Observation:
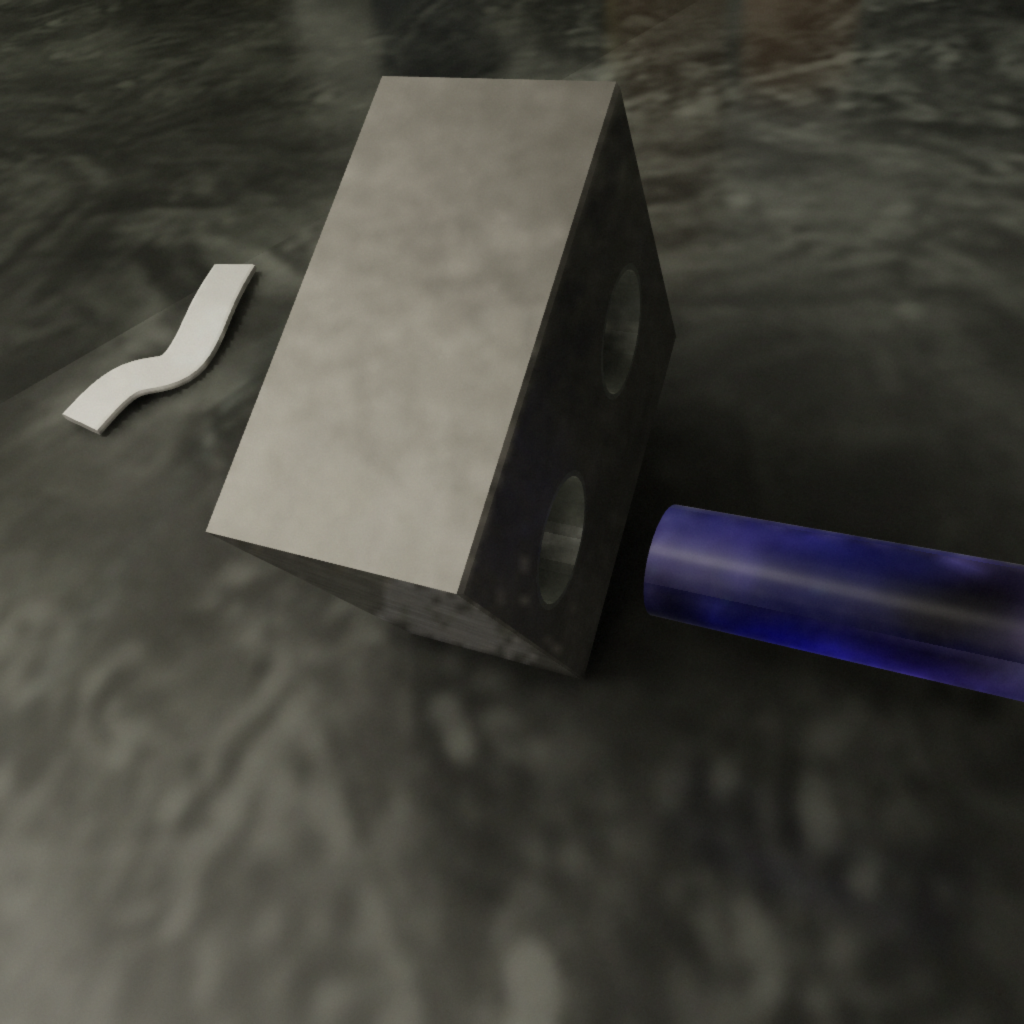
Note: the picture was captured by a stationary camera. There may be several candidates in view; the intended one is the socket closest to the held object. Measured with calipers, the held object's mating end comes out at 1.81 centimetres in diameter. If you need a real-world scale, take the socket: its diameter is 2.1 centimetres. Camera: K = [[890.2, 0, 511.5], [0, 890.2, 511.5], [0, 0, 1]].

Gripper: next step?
Swing the held object's back end 6° away from the camera, pivoting on its leading end. Then slide it straight in.
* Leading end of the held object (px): (661, 559)
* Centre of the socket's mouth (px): (562, 540)
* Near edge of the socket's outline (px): (543, 536)
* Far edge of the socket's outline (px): (580, 544)
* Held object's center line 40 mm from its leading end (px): (943, 610)
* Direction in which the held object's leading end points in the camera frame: [-0.89, -0.15, 0.44]
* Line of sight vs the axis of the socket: 73°
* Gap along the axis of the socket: 16.3 mm
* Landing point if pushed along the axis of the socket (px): (563, 538)
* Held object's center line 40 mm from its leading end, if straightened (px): (940, 619)
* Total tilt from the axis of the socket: 6°
